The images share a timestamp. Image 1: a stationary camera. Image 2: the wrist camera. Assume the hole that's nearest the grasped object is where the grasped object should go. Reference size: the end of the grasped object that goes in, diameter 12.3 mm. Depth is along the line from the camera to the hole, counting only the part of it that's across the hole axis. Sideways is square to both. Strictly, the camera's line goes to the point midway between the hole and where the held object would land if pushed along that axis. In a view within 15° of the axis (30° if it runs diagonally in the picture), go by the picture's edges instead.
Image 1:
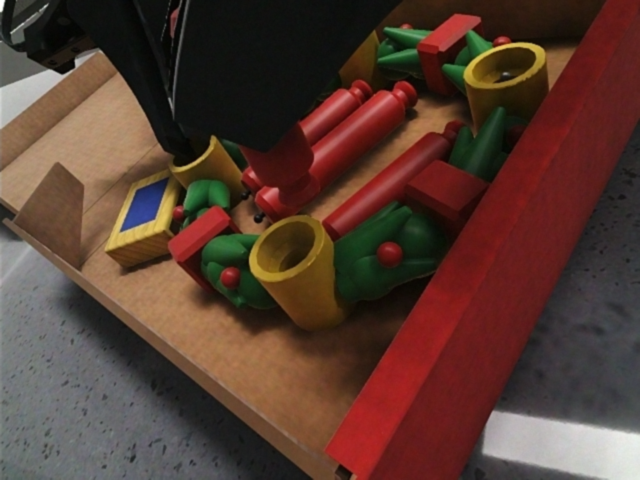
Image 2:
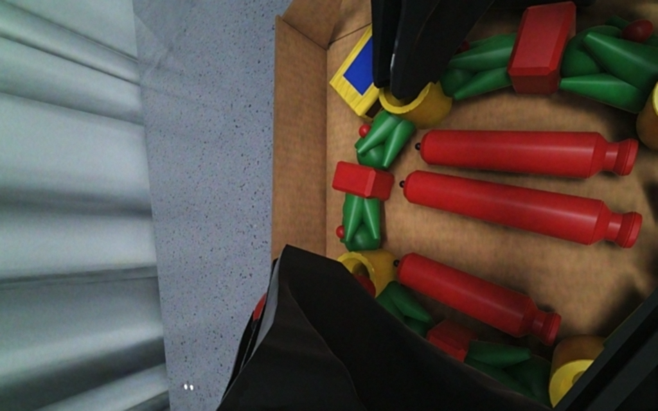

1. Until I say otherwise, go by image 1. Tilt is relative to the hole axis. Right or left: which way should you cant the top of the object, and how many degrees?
Left, 3 degrees
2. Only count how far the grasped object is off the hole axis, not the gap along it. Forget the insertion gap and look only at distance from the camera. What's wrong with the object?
Too far from the camera.
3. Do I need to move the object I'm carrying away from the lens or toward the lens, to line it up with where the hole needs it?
I need to move it toward the lens.
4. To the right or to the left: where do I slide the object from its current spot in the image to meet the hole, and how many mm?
To the left, 11.8 mm
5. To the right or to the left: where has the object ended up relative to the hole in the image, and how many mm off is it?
To the right, 11.8 mm
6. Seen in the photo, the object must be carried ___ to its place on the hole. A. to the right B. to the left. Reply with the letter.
B
